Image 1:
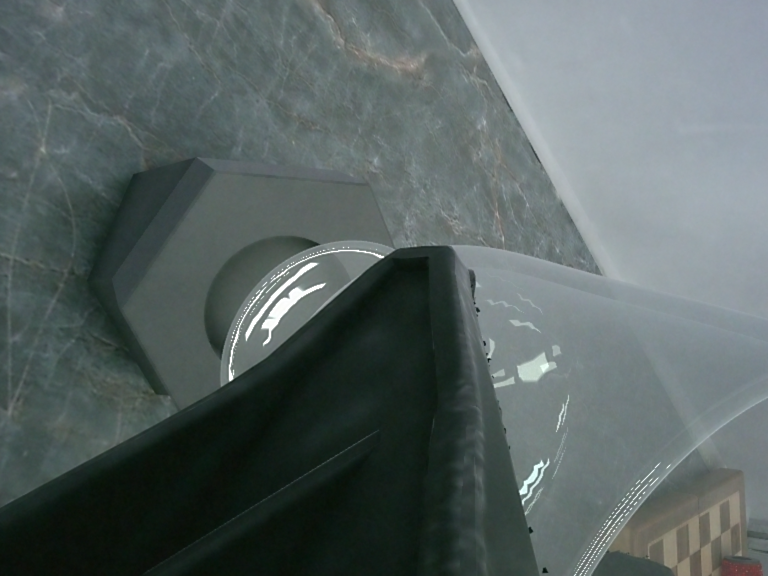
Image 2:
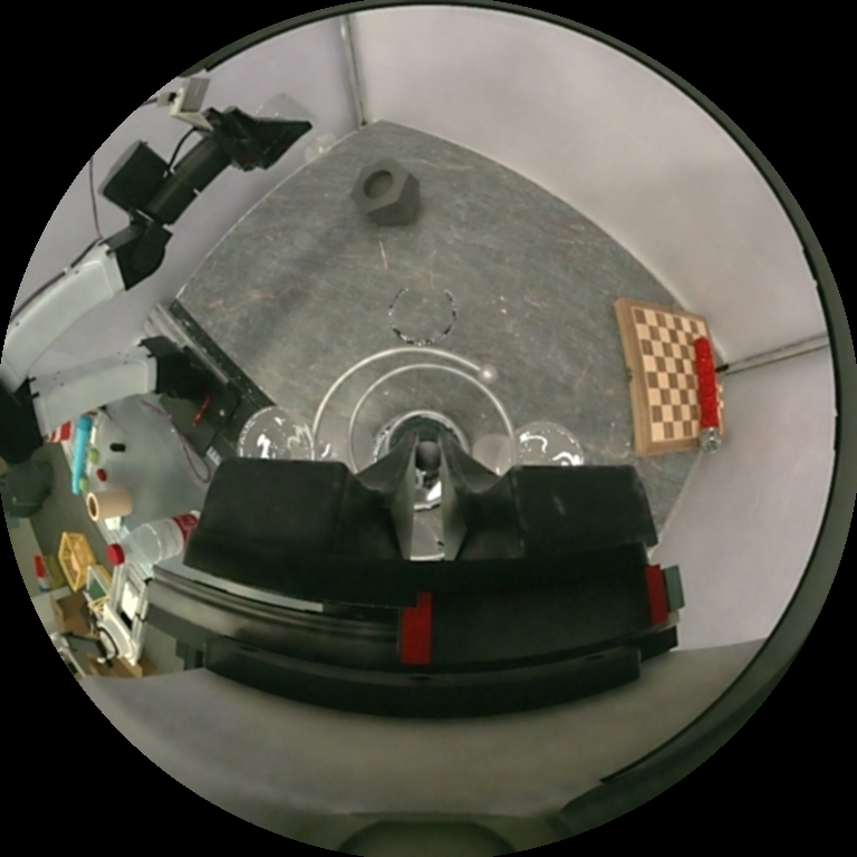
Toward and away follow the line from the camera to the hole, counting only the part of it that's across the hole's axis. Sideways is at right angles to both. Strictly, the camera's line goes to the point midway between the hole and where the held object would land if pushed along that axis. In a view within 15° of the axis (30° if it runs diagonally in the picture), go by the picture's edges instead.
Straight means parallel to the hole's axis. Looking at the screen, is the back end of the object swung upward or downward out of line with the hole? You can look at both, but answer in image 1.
upward
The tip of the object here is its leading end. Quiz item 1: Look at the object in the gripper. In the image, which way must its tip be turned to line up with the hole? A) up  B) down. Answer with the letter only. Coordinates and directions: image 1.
A
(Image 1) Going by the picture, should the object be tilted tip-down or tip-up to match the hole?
tip-up
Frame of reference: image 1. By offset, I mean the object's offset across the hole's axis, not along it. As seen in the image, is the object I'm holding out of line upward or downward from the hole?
upward
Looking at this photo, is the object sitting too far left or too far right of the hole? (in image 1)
It's sitting too far left.
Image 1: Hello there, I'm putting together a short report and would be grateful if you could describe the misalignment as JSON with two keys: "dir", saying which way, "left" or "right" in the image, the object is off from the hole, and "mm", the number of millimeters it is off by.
{"dir": "left", "mm": 18}
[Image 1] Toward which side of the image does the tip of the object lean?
Left
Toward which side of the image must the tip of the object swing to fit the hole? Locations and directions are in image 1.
Right
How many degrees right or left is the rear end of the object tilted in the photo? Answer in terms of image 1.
3° right.
